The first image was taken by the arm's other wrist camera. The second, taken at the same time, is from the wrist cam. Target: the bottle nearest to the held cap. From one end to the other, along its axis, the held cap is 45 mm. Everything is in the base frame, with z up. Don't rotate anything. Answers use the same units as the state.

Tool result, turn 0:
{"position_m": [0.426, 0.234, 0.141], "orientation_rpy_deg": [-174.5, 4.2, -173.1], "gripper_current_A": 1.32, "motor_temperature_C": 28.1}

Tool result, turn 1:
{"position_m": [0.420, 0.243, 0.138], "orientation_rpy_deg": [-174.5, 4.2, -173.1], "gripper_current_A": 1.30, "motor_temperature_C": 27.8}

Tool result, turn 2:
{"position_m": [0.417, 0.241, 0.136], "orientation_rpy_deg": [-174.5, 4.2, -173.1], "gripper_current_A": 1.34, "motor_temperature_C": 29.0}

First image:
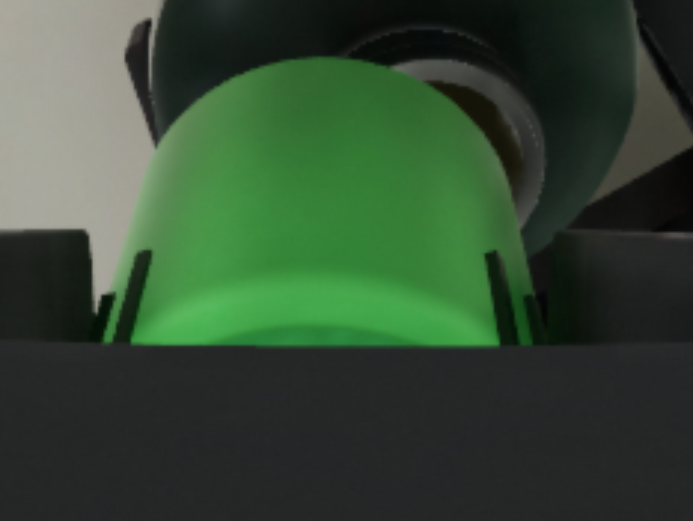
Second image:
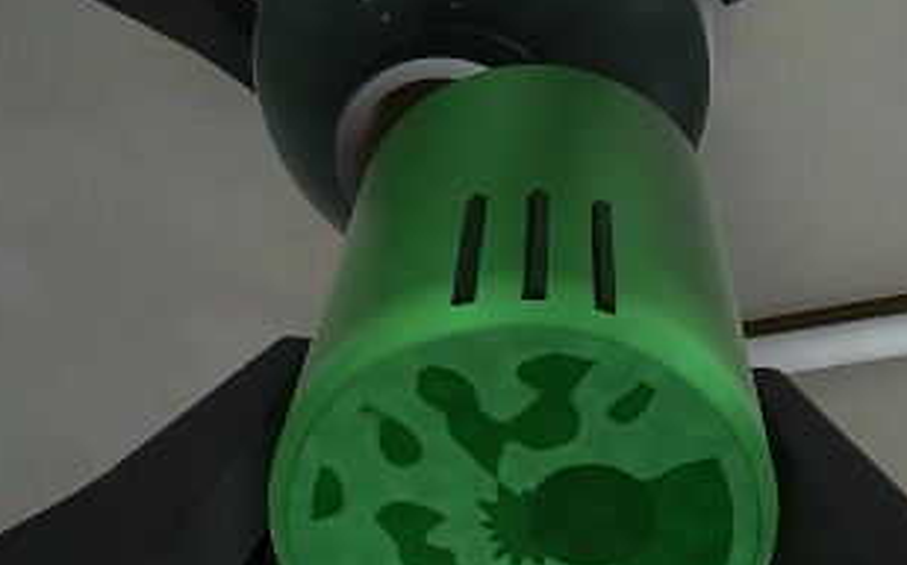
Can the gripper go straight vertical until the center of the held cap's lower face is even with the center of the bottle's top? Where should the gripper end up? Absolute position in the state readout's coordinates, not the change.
[0.417, 0.241, 0.124]
